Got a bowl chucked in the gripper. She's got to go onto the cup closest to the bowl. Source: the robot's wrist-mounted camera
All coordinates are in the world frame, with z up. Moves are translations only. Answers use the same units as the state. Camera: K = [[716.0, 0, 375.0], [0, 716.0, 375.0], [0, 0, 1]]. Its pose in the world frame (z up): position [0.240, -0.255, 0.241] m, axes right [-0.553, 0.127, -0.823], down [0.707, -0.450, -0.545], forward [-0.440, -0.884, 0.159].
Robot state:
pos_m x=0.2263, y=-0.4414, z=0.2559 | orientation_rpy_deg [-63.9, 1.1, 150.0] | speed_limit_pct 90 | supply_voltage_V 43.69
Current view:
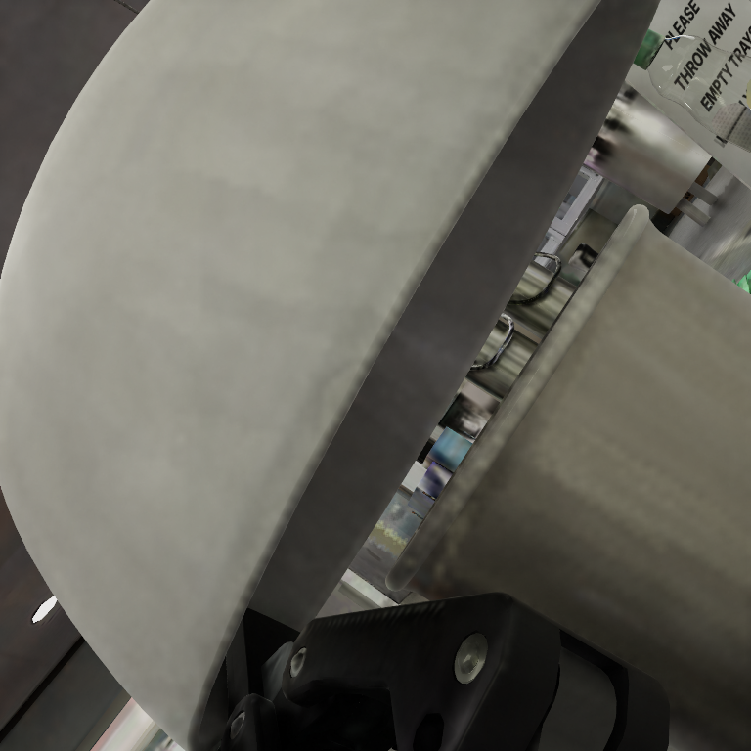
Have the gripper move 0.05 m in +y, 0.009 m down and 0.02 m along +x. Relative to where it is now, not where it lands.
x=0.0200, y=0.0500, z=-0.0090
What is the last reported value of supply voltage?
43.69 V
